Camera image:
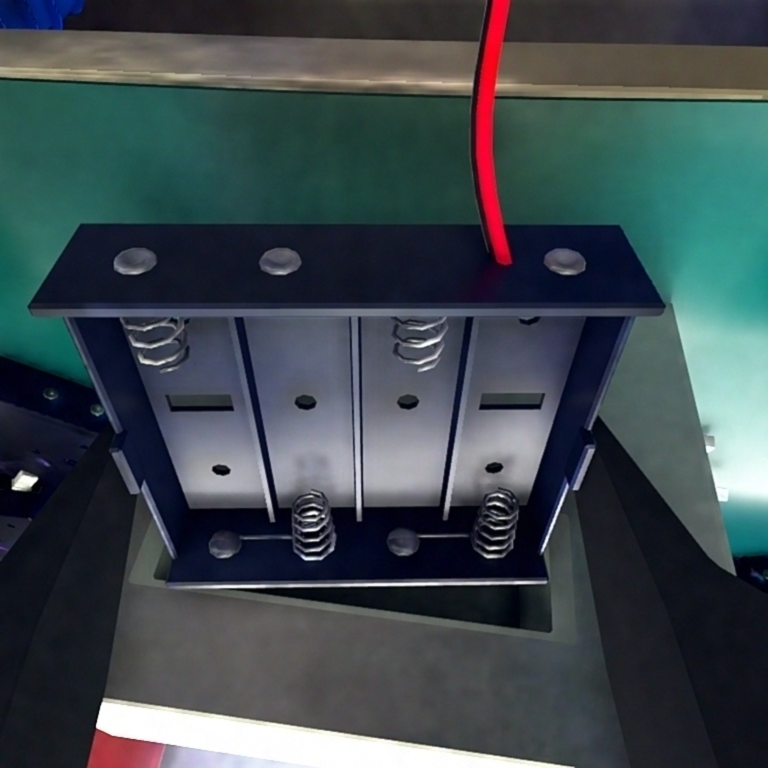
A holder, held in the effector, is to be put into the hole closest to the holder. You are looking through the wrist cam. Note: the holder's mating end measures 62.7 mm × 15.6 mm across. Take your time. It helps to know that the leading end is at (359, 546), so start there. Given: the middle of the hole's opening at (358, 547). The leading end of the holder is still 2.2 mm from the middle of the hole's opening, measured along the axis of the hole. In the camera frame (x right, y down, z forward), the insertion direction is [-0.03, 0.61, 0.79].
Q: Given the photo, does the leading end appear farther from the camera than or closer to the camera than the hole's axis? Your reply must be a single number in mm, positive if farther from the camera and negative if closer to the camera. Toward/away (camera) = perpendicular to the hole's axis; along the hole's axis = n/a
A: -0.9

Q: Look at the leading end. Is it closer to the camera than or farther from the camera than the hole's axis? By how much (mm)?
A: closer, 0.9 mm

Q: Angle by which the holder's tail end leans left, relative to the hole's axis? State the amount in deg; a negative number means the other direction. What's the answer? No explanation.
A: 0

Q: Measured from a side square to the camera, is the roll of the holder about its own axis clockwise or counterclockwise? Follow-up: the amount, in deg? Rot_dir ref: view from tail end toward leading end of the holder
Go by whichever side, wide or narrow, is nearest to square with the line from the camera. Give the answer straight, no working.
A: clockwise, 2 deg

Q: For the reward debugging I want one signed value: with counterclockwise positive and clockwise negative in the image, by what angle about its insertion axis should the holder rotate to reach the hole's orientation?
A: -8°

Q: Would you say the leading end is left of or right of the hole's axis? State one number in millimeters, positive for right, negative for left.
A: 0.2

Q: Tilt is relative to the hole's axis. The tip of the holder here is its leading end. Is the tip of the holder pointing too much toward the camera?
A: Yes

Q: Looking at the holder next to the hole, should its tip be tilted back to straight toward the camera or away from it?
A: Its tip should be tilted back away from the camera.
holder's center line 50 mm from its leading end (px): (353, 322)
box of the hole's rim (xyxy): [152, 472, 552, 633]
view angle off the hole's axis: 23 deg
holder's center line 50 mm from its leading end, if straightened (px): (357, 363)
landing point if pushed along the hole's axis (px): (359, 551)
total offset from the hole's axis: 0.9 mm
